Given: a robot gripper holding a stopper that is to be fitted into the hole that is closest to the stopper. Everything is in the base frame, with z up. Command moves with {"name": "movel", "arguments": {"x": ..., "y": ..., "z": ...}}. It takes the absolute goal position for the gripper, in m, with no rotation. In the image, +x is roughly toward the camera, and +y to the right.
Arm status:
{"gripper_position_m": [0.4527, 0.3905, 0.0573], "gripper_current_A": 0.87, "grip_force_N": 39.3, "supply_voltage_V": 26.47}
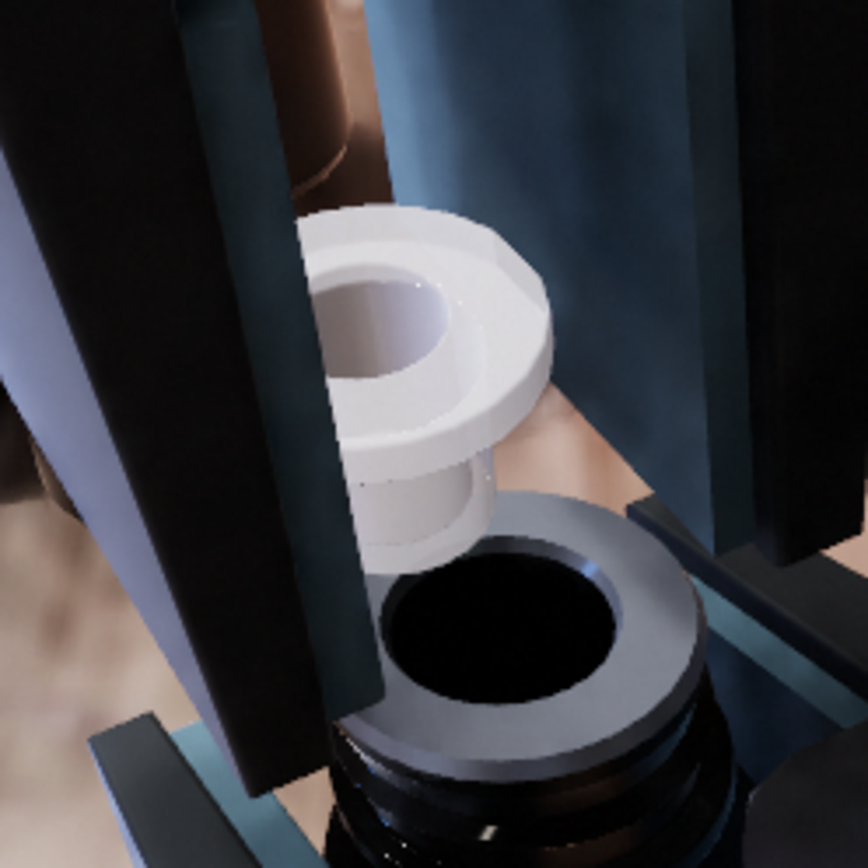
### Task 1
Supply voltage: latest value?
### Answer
26.47 V
